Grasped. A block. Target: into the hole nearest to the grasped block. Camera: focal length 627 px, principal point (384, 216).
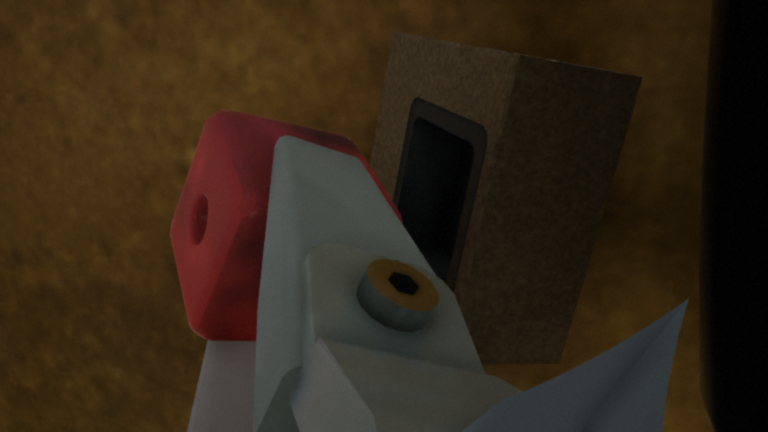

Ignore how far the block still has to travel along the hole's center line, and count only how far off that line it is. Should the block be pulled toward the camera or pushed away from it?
pushed

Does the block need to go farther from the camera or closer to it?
Farther from the camera, by 11.0 mm.

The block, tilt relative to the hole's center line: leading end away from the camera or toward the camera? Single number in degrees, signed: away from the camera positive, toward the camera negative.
13

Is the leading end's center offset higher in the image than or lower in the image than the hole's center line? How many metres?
0.0092 m lower

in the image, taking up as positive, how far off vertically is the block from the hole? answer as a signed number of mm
-9.2 mm

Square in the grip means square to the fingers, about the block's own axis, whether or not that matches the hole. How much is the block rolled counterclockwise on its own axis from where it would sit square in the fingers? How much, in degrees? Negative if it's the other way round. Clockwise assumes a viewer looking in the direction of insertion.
-2

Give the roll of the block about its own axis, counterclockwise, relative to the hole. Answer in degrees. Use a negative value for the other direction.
-18

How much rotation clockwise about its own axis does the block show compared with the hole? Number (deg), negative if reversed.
18

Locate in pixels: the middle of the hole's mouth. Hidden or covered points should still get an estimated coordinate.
(427, 202)

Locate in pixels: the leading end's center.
(350, 237)

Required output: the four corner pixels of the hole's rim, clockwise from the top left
(415, 114), (476, 145), (441, 305), (390, 245)

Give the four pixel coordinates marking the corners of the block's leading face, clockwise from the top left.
(355, 135), (414, 225), (346, 345), (303, 246)

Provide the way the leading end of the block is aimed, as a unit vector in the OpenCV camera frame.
[0.83, 0.12, 0.54]

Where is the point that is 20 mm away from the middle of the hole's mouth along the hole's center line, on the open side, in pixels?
(349, 195)

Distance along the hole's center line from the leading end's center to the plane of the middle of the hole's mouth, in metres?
0.0222 m

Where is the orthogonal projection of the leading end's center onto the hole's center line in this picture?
(340, 195)
